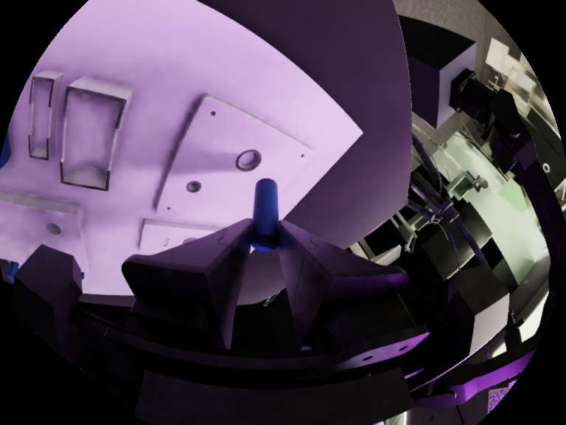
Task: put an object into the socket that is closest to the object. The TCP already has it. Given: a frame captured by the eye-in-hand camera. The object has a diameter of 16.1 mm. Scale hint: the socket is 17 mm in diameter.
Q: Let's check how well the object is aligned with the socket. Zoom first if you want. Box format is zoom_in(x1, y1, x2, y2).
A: zoom_in(240, 150, 370, 280)
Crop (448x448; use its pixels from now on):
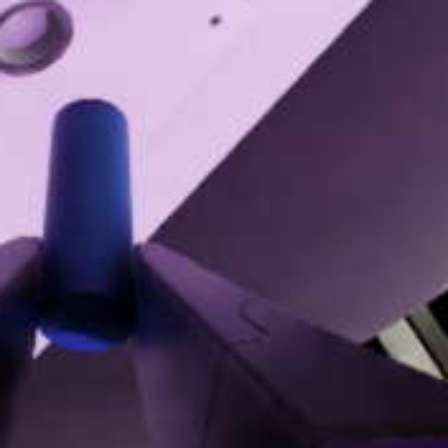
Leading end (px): (90, 127)
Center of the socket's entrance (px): (29, 38)
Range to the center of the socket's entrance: 16.1 cm
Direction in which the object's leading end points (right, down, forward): [-0.04, -0.72, 0.69]
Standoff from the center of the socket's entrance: 29 mm
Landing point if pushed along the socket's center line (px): (45, 44)
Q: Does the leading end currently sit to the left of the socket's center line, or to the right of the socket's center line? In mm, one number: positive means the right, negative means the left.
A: 3
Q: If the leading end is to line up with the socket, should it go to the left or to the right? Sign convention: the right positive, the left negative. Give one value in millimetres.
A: -3
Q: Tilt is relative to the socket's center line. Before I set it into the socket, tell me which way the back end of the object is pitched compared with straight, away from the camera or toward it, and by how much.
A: Toward the camera by 15°
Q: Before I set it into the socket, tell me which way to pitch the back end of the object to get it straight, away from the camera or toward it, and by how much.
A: Away from the camera by 15°
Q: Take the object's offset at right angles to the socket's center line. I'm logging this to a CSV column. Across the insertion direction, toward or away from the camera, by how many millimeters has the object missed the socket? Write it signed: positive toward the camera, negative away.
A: -4
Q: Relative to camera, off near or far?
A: Far
